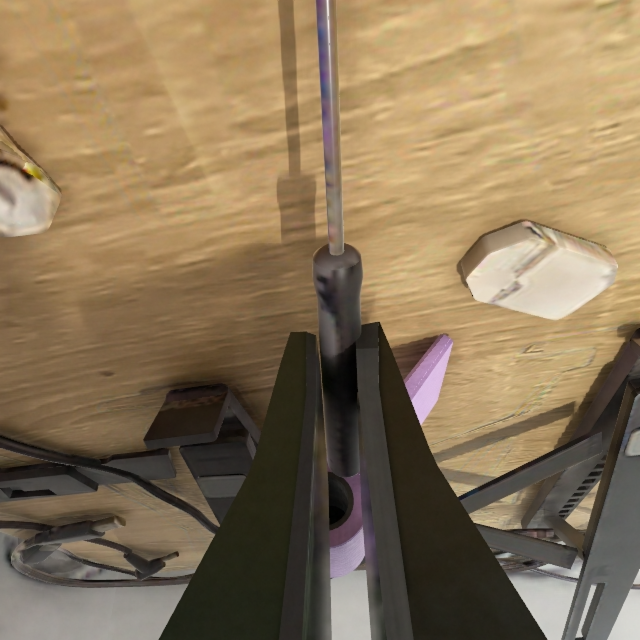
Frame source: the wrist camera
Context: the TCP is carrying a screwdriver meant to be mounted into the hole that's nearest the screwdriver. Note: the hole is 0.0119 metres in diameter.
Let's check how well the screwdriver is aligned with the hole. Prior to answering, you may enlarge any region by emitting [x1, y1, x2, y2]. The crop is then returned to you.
[270, 360, 450, 540]
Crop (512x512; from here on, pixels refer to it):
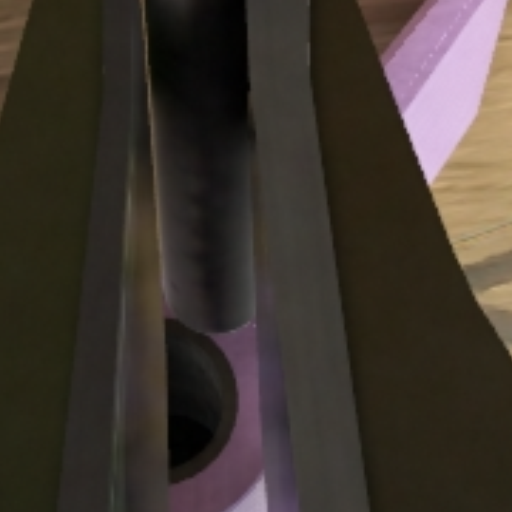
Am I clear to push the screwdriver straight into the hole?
No. Swing the screwdriver's tail end 12.2 degrees to the near side, pivoting on its leading end. Move the screwdriver 6.1 mm left and 3.2 mm to the near side. Then guide it straight in.
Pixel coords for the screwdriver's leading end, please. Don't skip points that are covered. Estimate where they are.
(215, 294)
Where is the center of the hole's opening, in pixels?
(155, 398)
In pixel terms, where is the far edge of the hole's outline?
(147, 331)
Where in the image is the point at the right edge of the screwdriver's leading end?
(265, 288)
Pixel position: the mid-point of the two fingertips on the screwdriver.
(203, 34)
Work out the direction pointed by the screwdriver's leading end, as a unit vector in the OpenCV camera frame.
[0.06, 0.75, 0.66]
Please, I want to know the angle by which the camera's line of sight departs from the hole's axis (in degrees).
16.8
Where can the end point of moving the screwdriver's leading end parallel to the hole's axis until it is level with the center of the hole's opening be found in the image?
(219, 353)
